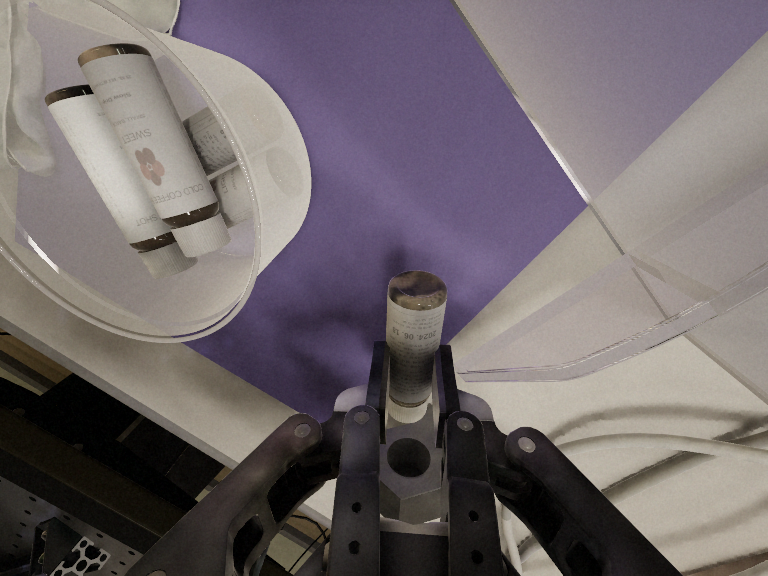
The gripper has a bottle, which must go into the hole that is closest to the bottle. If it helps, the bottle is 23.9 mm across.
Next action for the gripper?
Tilt the bottle's tail end 7° away from the camera, pivoting on its leading end. Move the bottle 4 mm right and 2 mm towards the camera. Then slide it straight in.

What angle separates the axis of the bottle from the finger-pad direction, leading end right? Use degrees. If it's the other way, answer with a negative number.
-1
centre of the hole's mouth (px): x=408, y=456
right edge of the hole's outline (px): x=430, y=459
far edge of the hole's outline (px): x=410, y=438
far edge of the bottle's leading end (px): x=408, y=390
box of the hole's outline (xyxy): [386, 437, 430, 477]
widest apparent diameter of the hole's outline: 44 px
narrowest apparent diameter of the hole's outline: 39 px
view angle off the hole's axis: 36°
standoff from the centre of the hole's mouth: 37 mm
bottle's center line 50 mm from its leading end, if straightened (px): x=413, y=327
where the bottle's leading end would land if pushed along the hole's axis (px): x=402, y=452
